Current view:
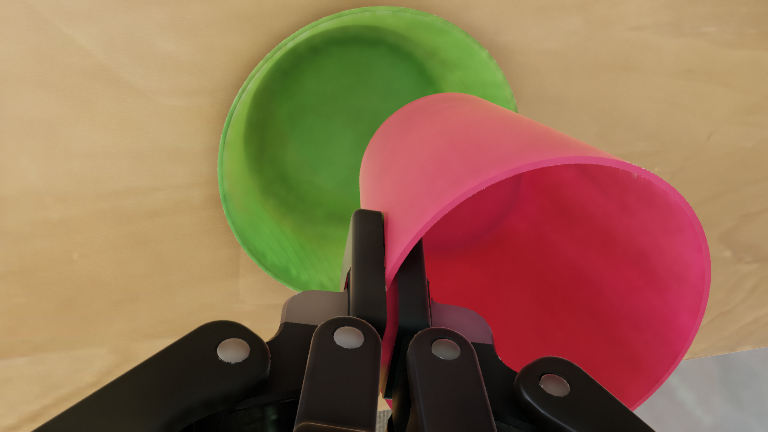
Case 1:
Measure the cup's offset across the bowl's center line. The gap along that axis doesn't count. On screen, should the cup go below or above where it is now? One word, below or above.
below
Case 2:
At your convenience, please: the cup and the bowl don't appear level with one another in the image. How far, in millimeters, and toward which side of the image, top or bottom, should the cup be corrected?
Toward the bottom, 9.9 mm
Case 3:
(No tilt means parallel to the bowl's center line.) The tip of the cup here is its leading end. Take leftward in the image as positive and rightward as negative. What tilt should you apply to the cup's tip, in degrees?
4°
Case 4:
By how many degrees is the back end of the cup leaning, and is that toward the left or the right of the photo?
4°, toward the left.
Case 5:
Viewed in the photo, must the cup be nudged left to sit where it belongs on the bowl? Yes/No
Yes
